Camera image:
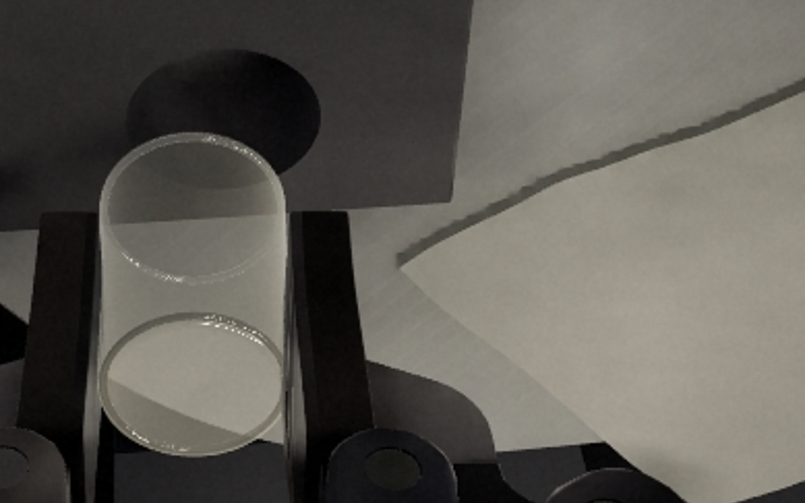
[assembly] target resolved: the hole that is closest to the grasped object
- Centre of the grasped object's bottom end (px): x=192, y=209
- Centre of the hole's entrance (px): x=223, y=122
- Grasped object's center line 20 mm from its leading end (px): x=194, y=308
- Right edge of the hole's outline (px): x=320, y=117
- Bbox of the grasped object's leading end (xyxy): [100, 131, 284, 280]
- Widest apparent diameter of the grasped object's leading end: 185 px
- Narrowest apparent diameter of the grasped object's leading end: 148 px
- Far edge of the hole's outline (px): x=225, y=189
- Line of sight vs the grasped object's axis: 36.5 degrees
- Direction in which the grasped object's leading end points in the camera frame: [-0.03, -0.62, 0.78]
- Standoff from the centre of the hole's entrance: 7 mm
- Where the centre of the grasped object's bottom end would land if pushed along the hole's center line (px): x=191, y=171
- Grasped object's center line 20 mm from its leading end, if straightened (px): x=197, y=331

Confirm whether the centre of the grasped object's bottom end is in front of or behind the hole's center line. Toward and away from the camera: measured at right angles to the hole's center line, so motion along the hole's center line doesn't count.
Behind

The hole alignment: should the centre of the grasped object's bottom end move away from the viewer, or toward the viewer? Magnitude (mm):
9 mm toward

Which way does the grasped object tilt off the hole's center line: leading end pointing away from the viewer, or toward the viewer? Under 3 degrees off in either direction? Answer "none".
Away

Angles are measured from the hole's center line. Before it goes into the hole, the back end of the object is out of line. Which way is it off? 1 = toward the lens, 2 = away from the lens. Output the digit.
1
